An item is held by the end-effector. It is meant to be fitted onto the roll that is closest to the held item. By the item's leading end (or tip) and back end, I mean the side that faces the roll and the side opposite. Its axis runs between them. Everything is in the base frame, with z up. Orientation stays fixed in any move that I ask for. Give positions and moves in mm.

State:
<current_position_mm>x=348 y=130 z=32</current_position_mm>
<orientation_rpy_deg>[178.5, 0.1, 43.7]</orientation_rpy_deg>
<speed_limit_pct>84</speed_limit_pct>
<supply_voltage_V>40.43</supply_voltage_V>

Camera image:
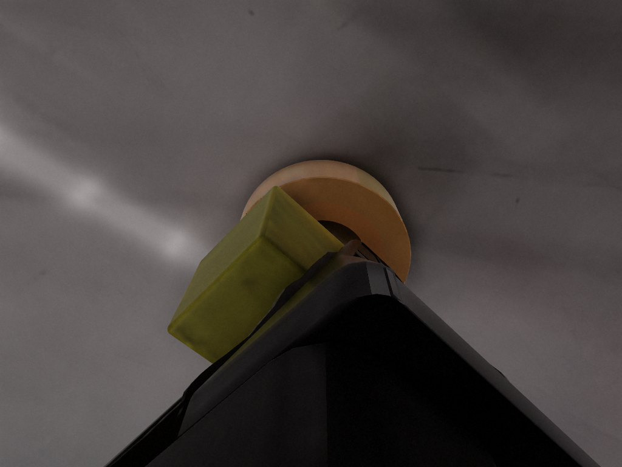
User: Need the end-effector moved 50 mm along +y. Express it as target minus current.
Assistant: x=0 y=50 z=0

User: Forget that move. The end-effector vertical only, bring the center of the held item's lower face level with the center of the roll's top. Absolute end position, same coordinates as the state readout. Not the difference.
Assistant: x=348 y=130 z=20
